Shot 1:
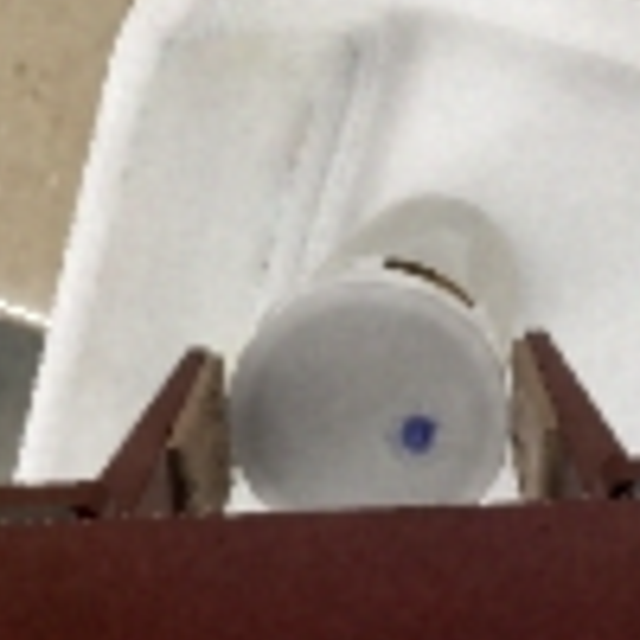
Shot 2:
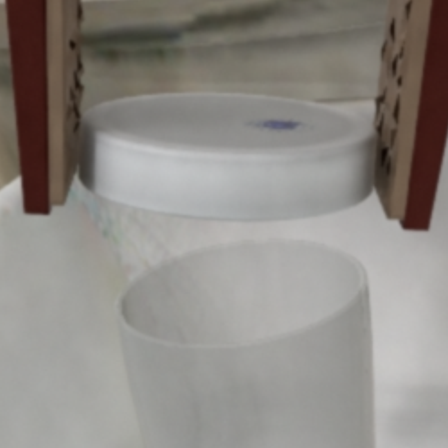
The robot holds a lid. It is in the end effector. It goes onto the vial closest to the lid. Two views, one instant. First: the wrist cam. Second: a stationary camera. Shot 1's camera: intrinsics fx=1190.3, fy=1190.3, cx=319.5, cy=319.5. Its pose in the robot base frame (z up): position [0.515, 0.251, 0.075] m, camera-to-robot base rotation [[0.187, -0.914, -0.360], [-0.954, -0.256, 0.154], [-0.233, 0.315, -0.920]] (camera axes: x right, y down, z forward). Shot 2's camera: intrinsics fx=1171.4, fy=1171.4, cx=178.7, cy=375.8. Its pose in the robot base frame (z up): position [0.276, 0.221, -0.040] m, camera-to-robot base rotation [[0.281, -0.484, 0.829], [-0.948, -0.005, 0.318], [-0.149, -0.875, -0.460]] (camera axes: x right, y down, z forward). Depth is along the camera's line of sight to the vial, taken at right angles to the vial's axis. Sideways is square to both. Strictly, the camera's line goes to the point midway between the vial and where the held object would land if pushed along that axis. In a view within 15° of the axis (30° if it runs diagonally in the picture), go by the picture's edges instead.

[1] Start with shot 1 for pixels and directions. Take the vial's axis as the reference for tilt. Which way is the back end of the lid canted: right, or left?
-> It's canted right.

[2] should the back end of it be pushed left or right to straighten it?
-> left

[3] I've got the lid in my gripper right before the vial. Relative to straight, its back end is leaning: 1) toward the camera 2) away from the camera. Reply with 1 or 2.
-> 1
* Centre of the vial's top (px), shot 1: (388, 364)
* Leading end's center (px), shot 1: (368, 402)
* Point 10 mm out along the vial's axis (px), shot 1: (377, 385)
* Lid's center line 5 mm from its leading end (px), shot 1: (368, 412)
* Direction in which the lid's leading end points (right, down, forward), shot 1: [0.06, -0.25, 0.97]
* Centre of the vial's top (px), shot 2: (239, 287)
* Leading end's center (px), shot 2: (225, 180)
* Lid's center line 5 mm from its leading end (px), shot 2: (227, 146)
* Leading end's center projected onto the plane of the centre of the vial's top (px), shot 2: (240, 287)
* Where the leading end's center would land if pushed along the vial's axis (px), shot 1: (388, 363)

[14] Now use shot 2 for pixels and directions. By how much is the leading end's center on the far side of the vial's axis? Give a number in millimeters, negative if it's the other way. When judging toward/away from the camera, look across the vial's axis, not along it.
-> 0.1

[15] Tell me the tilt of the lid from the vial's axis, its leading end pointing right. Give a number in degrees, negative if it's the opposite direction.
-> -11

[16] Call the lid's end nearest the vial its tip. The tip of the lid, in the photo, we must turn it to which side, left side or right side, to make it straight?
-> right
